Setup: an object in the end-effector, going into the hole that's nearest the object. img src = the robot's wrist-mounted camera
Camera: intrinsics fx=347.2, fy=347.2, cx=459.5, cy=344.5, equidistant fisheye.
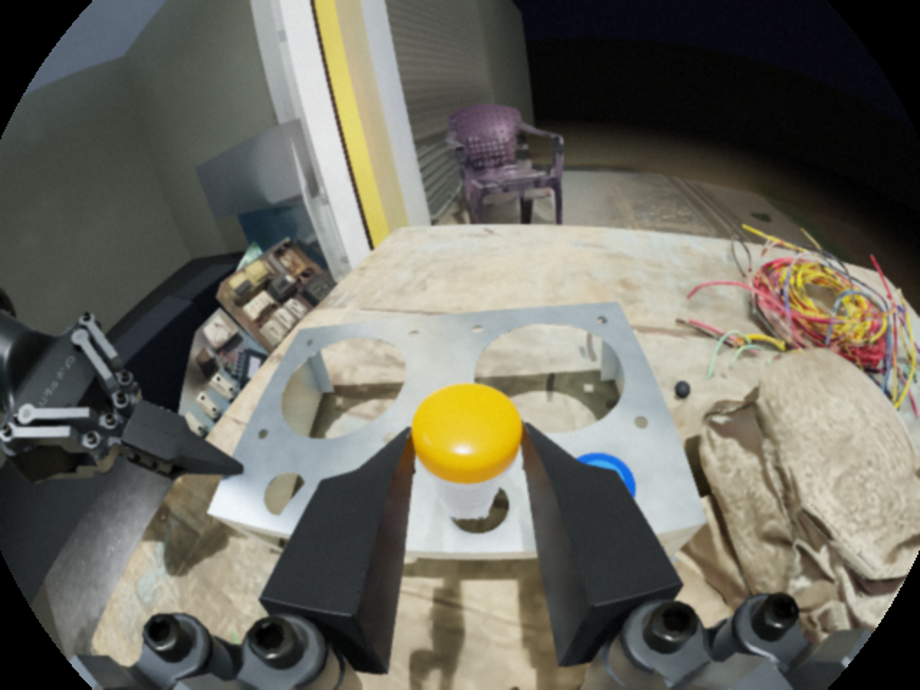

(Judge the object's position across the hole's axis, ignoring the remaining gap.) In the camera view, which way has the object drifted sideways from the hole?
To the left
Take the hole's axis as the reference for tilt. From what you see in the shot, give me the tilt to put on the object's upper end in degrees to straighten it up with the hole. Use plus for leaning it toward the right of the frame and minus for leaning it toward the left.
-8°
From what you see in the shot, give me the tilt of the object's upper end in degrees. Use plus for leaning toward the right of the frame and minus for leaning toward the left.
8°
